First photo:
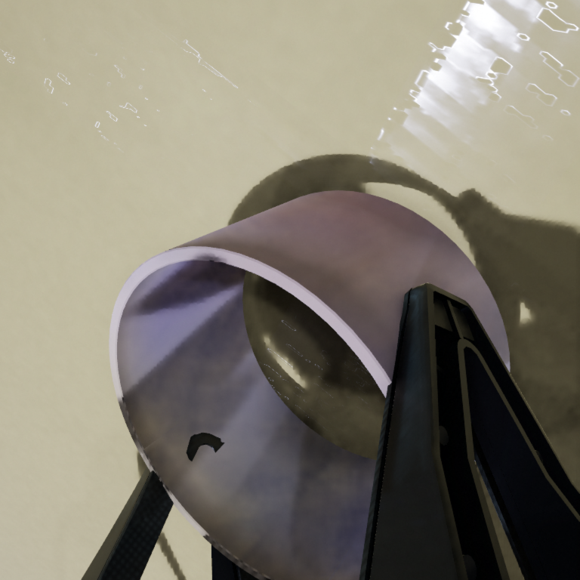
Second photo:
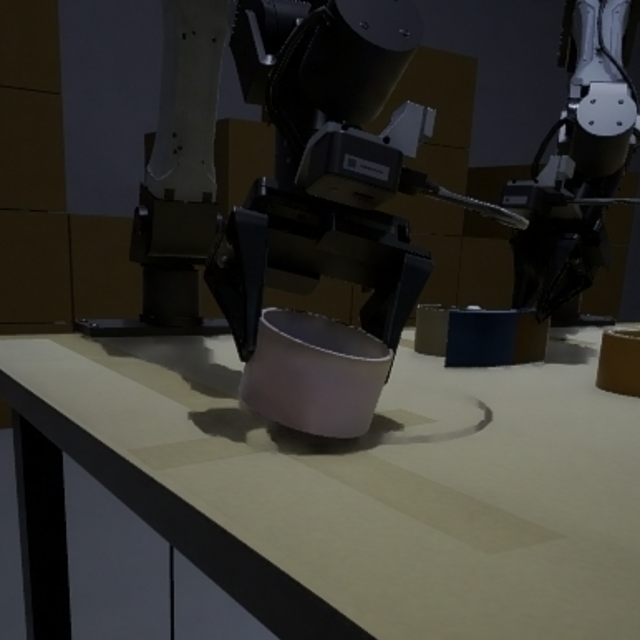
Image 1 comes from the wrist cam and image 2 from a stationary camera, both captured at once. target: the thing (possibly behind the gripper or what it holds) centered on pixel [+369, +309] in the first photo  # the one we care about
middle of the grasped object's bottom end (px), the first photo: (352, 339)
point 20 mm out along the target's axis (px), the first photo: (353, 342)
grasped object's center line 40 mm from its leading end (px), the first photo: (263, 417)
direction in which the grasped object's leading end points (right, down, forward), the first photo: [0.57, -0.35, 0.74]
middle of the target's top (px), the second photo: (300, 434)
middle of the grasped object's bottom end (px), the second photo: (304, 407)
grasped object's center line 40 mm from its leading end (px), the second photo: (323, 345)
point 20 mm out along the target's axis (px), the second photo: (301, 401)
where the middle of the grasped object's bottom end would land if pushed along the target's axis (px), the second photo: (303, 433)
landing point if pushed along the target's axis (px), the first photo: (365, 312)
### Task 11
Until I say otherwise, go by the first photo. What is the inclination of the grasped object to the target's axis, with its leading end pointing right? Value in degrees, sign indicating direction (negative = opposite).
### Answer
15
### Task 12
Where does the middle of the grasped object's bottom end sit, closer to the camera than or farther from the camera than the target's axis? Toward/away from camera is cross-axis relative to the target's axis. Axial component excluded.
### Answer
farther
